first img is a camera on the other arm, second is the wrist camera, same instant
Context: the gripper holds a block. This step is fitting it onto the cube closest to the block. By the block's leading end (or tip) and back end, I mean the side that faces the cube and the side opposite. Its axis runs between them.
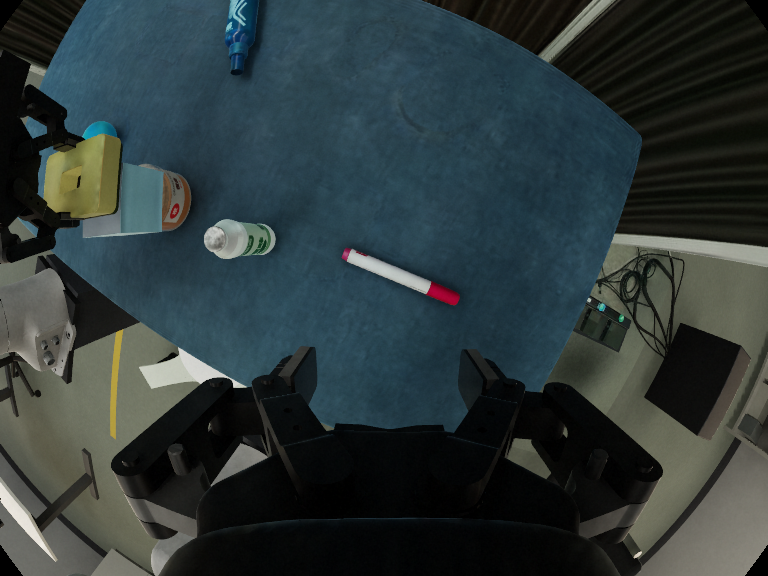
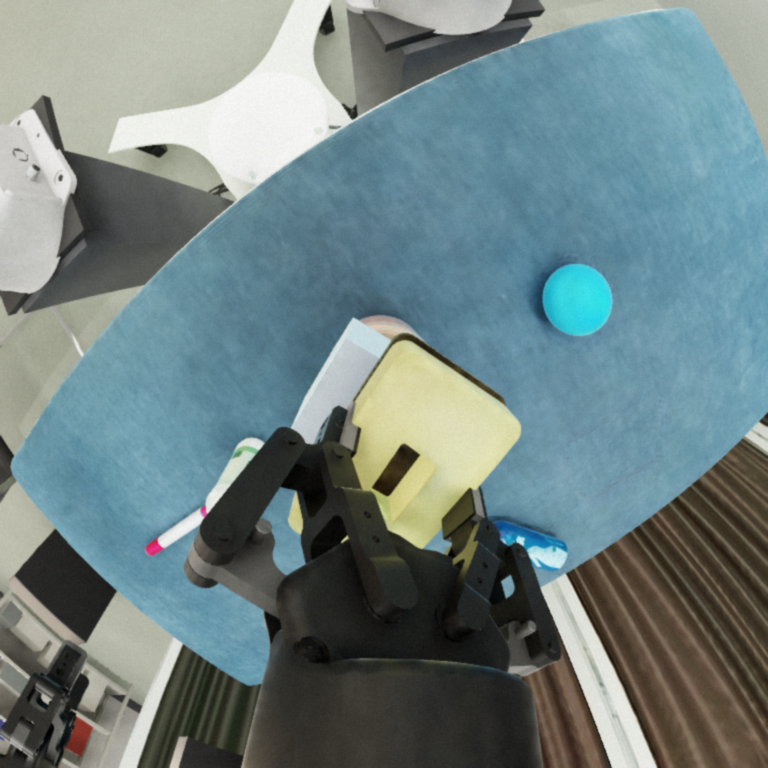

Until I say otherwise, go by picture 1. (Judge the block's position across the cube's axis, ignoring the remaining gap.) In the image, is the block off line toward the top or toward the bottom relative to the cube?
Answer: Toward the top
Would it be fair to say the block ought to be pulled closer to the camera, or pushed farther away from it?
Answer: pulled
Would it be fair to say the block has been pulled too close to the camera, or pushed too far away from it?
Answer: pushed
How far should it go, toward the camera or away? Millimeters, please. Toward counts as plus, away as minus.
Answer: +4.9 mm
